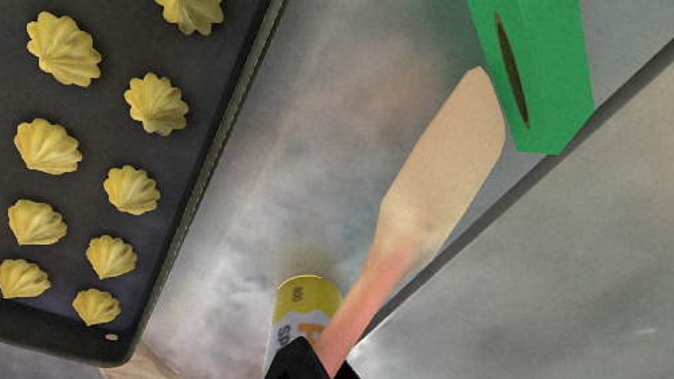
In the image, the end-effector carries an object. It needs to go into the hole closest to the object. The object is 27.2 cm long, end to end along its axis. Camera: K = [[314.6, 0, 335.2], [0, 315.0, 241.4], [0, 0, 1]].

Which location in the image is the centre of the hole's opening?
(513, 77)
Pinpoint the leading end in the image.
(496, 100)
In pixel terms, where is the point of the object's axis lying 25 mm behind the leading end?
(472, 136)
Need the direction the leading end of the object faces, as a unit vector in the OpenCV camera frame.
[0.57, -0.79, 0.23]
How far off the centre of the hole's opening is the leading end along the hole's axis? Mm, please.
5.5 mm
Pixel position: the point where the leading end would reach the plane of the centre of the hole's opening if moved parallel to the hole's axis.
(503, 92)
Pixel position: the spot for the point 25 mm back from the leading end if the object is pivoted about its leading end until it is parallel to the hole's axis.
(464, 136)
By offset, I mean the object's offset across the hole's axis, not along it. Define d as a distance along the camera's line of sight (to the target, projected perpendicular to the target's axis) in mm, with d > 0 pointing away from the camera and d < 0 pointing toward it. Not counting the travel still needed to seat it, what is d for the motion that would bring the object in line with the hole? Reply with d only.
-10.7
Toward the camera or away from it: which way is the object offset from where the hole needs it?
Away
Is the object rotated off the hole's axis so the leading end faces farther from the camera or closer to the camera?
Farther
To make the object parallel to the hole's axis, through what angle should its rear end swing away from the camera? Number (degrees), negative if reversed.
7
